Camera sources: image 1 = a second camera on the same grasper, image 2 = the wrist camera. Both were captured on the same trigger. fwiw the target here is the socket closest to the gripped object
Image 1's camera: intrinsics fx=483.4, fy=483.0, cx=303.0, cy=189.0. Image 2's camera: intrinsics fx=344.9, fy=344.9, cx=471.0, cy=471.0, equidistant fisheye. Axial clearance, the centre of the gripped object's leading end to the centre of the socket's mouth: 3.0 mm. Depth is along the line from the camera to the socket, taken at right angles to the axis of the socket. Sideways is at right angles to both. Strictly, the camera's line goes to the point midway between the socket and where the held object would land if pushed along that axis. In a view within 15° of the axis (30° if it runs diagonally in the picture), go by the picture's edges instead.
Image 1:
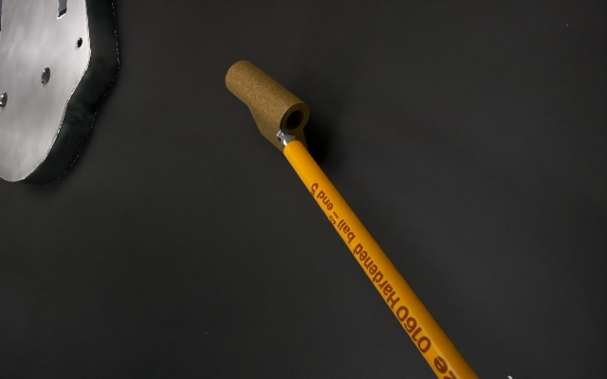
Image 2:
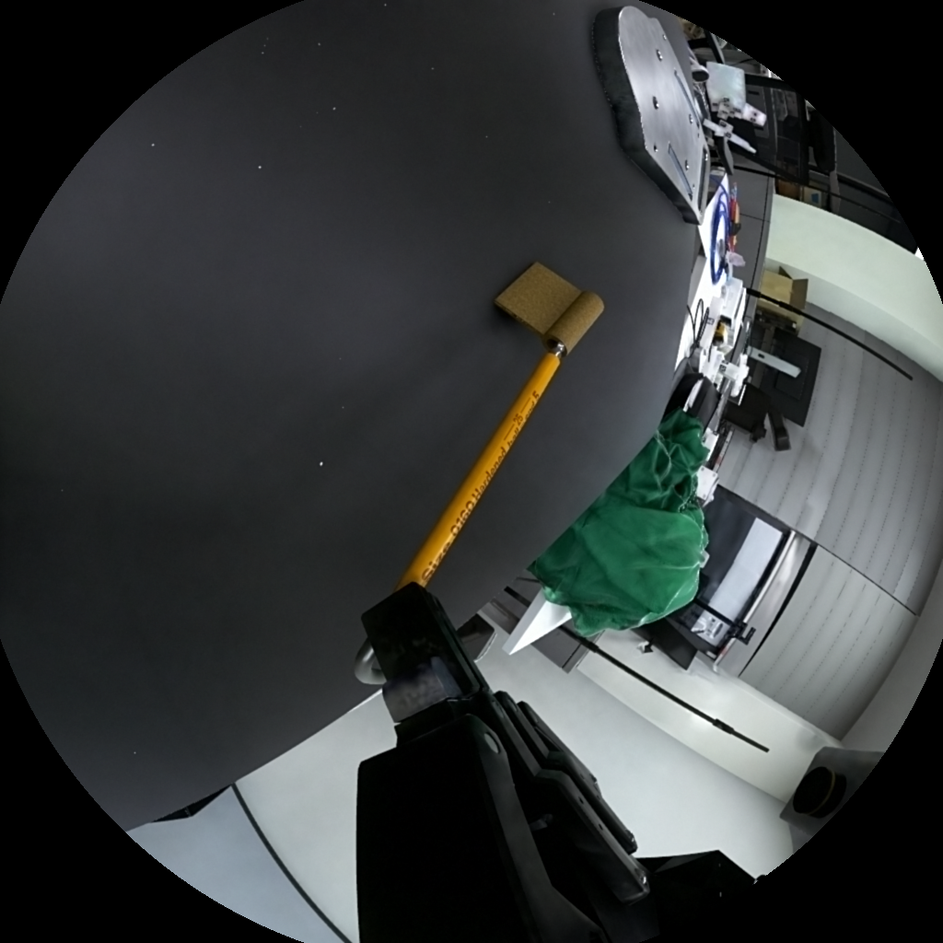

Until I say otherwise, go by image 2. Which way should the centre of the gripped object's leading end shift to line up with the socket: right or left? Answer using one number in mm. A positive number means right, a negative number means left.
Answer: -2.1

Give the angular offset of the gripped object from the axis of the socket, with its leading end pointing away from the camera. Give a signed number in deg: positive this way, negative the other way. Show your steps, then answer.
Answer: If it were straight, the gripped object would be seen about 55° from end-on
It's seen about 43° from end-on
Its back end leans 55 - 43 = 12° towards the camera, so its leading end points away from the camera
Answer: 12

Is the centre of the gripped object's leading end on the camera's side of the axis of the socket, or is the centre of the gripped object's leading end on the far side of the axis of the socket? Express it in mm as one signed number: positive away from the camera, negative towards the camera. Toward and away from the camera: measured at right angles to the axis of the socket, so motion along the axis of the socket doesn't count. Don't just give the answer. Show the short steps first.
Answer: Image 2: leading end at (560, 344), socket at (554, 346)
Image 1: leading end at (280, 132), socket at (294, 120)
Let g be the gap along the axis, d the offset away from image 2's camera, and s the offset to the right in image 2
s ≈ 2.1 mm
In image 2 it looks -2.4 mm out along the axis: 0.83 g + 0.56 d = -2.4
In image 1 it looks 7.0 mm across the axis (down is positive): -0.89 d - 0.45 s = 7.0
Solving: g = 3.1 mm, d = -8.9 mm
Answer: -8.9
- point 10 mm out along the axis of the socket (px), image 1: (310, 132)
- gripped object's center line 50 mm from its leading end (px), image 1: (343, 217)
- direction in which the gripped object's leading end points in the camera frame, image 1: [-0.42, -0.61, 0.67]
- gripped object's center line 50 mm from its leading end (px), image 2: (513, 422)
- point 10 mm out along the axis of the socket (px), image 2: (543, 359)
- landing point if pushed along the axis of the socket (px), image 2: (564, 341)
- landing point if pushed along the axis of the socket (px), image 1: (276, 128)
